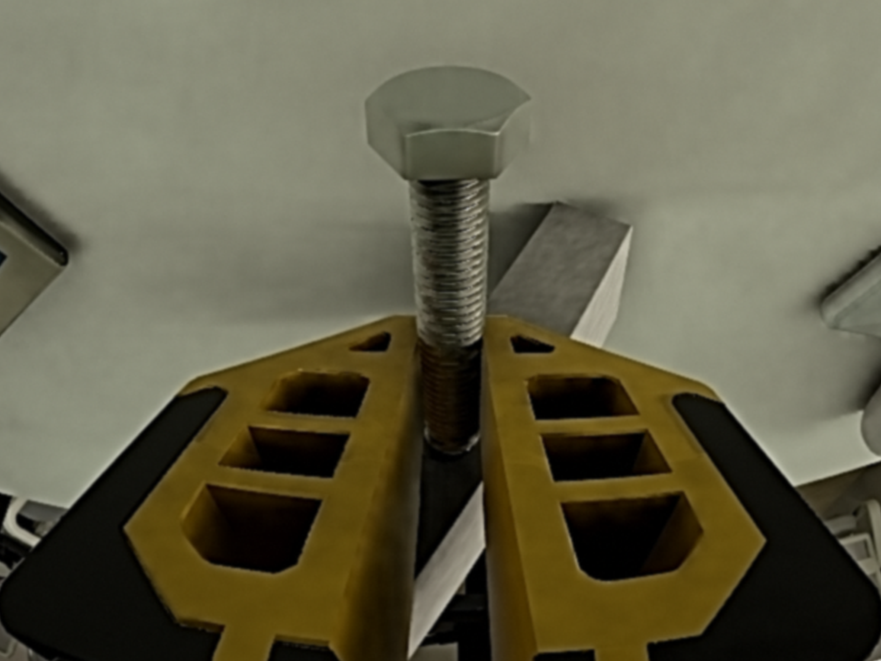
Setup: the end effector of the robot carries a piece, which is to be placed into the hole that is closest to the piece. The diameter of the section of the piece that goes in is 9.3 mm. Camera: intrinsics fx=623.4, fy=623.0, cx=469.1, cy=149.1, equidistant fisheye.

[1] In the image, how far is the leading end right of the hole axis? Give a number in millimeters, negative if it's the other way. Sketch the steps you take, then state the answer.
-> Leading end at [452, 434], hole at [445, 436]
Gap along the axis ≈ 4.6 mm
Pushed straight in, it lands at [454, 445]
Its miss has a component of 7.1 px right
Scale that way ≈ 5.78 px/mm
Offset = 7.1 / 5.78 = 1.2 mm
=> +1.2
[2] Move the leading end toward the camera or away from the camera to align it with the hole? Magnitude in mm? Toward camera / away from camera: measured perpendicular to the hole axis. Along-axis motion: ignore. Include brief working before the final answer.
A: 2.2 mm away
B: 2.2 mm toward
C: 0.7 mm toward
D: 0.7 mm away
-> Leading end at [452, 434], hole at [445, 436]
Gap along the axis ≈ 4.6 mm
Pushed straight in, it lands at [454, 445]
Its miss has a component of 11.1 px toward the camera
Scale that way ≈ 5.02 px/mm
Offset = 11.1 / 5.02 = 2.2 mm
=> A
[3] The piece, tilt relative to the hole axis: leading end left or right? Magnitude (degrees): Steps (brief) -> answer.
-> Leading end at [452, 434]
50 mm back along its center line: [449, 183]
If it were straight, that would be at [417, 222]
The difference has a component of 39.6 px right
At about 9.05 px/mm, that's 39.6 / 9.05 = 4.4 mm
Its rear end leans asin(4.4 / 50) = 5° that way, so its leading end points left
=> Left, 5 deg
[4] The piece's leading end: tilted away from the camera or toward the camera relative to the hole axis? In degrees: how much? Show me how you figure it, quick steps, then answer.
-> If it were straight, the piece would be seen about 27° from end-on
It's seen about 34° from end-on
Its rear end leans 34 - 27 = 7° away from the camera, so its leading end points toward the camera
=> Toward, 7 deg
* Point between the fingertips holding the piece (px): [452, 341]
